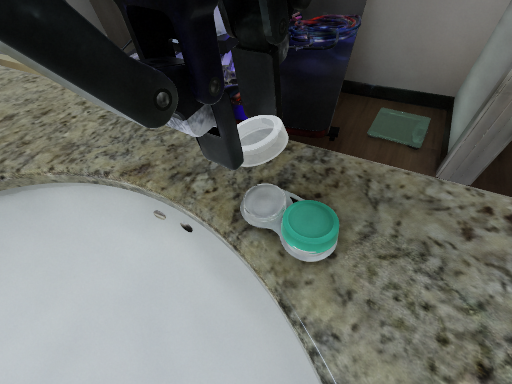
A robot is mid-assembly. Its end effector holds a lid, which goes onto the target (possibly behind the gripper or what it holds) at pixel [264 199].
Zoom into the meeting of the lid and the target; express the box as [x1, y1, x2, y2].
[180, 90, 340, 250]
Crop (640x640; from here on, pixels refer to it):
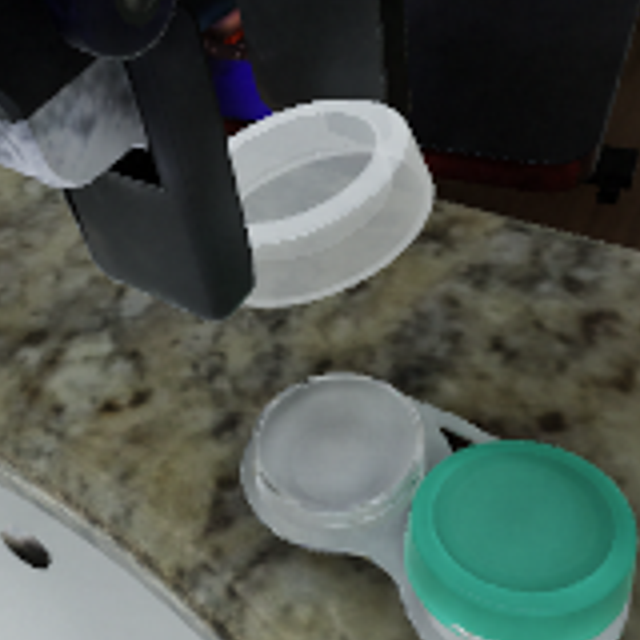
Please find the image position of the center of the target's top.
(336, 438)
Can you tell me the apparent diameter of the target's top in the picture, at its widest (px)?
176
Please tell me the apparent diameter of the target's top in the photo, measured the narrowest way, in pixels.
140
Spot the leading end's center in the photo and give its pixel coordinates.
(313, 223)
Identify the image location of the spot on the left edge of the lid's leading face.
(199, 261)
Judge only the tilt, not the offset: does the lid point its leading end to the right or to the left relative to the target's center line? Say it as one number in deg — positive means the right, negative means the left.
13
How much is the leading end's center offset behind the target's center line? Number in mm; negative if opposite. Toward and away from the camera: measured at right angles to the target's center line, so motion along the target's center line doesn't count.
7.0
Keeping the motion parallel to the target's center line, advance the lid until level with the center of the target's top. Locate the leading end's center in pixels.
(334, 403)
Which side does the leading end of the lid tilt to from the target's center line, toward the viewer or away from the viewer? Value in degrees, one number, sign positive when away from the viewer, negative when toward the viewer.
-6
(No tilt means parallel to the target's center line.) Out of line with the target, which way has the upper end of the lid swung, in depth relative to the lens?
Away from the lens
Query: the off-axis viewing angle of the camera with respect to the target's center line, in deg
37
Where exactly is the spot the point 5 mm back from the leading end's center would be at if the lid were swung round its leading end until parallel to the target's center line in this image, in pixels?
(309, 192)
